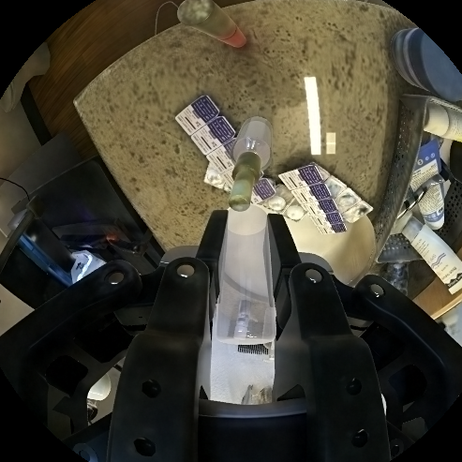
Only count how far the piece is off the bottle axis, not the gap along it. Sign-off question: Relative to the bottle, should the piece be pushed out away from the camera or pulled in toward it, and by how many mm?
Out away from the camera, 3.2 mm
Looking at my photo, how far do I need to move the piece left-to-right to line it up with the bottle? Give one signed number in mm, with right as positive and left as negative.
-5.2 mm
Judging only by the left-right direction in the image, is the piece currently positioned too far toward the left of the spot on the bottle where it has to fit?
No
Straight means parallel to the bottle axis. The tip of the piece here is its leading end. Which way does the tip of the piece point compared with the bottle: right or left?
Left
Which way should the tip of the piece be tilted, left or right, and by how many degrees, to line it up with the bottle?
Right, 8.2 degrees
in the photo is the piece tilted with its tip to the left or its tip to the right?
left
